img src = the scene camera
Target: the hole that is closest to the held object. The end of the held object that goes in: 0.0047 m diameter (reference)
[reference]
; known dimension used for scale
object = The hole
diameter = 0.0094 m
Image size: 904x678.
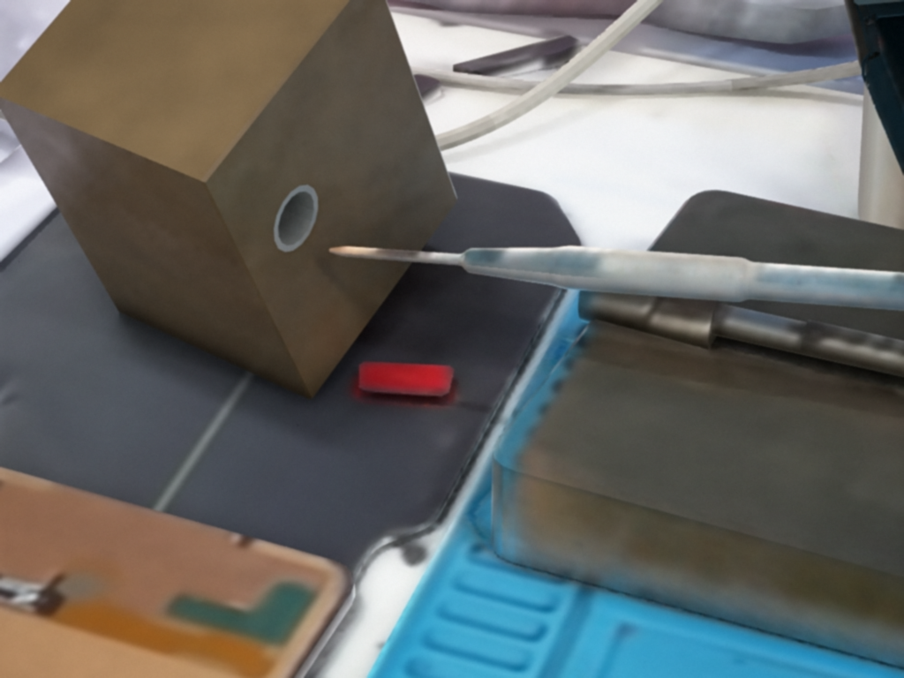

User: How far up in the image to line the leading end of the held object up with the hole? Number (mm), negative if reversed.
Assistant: 2.8
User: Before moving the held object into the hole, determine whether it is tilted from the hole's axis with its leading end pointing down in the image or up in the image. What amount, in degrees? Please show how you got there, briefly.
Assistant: Leading end at [329, 250]
50 mm back along its center line: [616, 270]
If it were straight, that would be at [578, 355]
The difference has a component of 93.7 px up in the image
At about 6.24 px/mm, that's 93.7 / 6.24 = 15.0 mm
Its tail end leans asin(15.0 / 50) = 17° that way, so its leading end points down in the image
Answer: down, 17 degrees
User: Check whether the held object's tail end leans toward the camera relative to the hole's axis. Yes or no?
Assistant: no
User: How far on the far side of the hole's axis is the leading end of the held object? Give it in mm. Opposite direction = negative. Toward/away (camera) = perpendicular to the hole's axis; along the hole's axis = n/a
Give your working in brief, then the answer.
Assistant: Leading end at [329, 250], hole at [296, 218]
Gap along the axis ≈ 4.0 mm
Pushed straight in, it lands at [310, 242]
Its miss has a component of 22.7 px away from the camera
Scale that way ≈ 3.16 px/mm
Offset = 22.7 / 3.16 = 7.2 mm
Answer: 7.2
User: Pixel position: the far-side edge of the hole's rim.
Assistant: [310, 224]
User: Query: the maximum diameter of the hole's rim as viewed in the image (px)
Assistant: 57 px
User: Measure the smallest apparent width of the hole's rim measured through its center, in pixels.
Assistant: 30 px
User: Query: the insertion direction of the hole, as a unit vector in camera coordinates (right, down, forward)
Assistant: [-0.81, -0.35, 0.46]
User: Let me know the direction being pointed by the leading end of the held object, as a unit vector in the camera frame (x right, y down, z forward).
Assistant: [-0.95, -0.08, 0.31]
